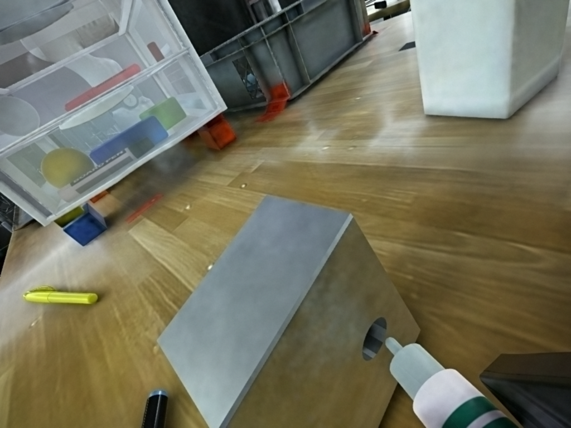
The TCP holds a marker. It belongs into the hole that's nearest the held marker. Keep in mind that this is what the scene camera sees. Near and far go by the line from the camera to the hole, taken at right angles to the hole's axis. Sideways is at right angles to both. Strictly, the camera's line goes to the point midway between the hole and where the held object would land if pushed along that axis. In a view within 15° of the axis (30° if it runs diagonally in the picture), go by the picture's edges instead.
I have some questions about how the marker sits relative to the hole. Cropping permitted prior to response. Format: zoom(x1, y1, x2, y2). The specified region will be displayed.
zoom(340, 218, 550, 428)
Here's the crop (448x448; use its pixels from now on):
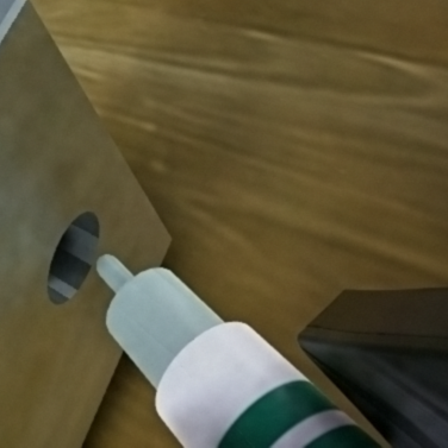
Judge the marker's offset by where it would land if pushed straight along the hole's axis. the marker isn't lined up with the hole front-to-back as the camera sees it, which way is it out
back, away from the camera
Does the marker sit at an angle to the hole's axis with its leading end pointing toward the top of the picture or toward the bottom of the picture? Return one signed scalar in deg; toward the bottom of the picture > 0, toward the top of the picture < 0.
-17
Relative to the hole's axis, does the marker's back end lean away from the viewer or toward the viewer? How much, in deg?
toward, 15°
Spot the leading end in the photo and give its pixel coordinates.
(100, 259)
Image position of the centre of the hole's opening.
(74, 257)
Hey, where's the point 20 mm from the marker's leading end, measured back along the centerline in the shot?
(223, 391)
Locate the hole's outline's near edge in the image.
(56, 247)
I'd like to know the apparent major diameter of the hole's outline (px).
100 px
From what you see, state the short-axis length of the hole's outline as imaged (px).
39 px
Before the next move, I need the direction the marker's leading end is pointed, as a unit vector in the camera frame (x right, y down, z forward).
[-0.33, -0.30, 0.90]
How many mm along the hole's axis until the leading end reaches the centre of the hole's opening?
3 mm
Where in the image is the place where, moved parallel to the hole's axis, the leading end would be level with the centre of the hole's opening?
(82, 248)
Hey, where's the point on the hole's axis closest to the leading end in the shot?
(93, 268)
